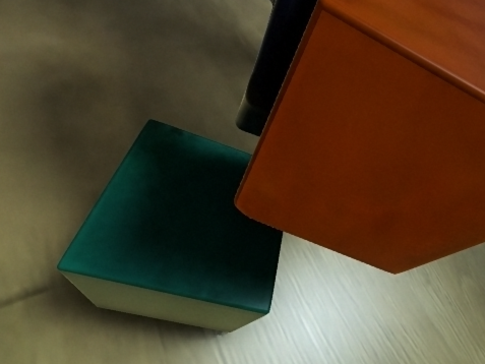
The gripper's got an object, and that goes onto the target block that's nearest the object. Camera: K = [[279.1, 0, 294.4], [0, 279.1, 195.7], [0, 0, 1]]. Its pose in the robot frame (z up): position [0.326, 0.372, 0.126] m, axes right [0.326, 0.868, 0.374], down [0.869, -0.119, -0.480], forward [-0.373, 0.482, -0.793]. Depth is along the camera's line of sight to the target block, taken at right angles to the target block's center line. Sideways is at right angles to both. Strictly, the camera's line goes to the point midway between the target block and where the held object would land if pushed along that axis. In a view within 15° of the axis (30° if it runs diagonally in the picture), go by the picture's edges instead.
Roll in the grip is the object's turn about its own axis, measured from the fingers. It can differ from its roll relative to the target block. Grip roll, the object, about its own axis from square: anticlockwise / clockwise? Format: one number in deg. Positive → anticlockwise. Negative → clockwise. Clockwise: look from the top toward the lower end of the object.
-6
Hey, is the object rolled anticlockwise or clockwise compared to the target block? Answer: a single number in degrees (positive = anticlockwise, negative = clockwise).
-5
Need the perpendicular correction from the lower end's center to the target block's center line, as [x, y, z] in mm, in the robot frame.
[-8.9, -25.7, 0.0]
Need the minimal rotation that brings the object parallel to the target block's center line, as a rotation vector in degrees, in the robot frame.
[0, 0, 0]
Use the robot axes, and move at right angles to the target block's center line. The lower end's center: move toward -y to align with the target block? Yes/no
Yes
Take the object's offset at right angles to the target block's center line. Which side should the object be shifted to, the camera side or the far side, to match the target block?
The camera side, 10.6 mm.
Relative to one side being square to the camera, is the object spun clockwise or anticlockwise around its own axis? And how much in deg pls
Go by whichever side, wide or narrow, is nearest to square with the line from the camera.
23 degrees anticlockwise
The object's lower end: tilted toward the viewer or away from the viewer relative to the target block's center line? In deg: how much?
1 degree away
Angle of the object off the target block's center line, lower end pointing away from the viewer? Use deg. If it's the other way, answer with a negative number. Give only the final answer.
+1
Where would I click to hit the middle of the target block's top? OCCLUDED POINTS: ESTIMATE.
(203, 205)
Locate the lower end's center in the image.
(330, 175)
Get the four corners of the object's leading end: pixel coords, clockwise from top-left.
(278, 93), (396, 152), (395, 276), (228, 211)
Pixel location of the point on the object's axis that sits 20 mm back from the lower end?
(380, 118)
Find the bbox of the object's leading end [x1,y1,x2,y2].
[228, 93, 396, 276]
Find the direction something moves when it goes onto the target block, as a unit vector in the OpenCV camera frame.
[-0.37, 0.48, 0.79]
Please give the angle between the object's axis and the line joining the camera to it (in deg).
45
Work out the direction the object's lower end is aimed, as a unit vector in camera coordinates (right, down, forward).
[-0.37, 0.47, 0.80]
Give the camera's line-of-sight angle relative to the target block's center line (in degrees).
28
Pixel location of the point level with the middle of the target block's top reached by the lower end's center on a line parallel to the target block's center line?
(292, 219)
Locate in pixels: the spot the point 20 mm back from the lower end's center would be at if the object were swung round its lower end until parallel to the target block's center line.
(381, 118)
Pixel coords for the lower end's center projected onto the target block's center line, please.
(218, 150)
